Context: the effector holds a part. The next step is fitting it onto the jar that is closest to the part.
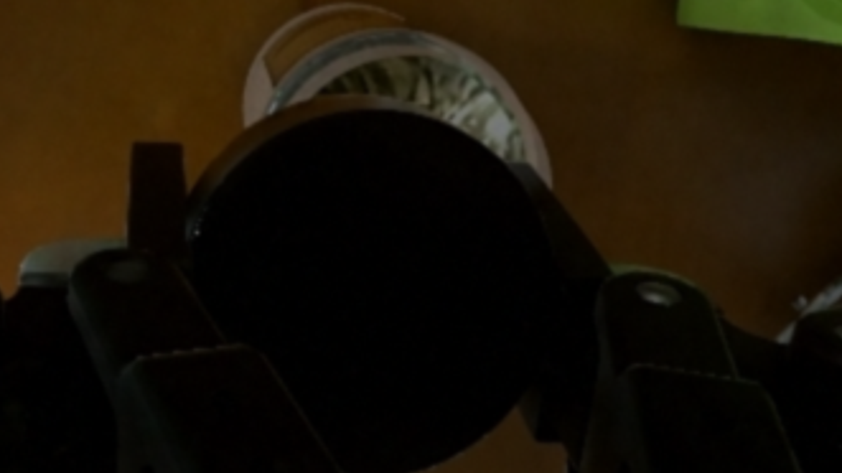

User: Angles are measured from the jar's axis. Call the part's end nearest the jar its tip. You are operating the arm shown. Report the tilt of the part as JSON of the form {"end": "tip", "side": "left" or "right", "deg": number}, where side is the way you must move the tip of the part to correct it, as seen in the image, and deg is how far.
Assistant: {"end": "tip", "side": "right", "deg": 6}
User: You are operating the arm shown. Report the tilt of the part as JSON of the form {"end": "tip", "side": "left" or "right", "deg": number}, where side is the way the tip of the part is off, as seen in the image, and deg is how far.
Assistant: {"end": "tip", "side": "left", "deg": 6}
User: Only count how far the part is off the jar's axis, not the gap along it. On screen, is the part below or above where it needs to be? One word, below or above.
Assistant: below
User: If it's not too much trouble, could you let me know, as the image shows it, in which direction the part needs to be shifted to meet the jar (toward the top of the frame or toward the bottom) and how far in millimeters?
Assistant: Toward the top of the frame, 5.0 mm
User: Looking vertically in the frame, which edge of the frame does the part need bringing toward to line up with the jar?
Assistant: The top edge
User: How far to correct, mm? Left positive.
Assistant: -11.0 mm
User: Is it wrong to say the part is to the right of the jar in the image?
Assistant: Yes
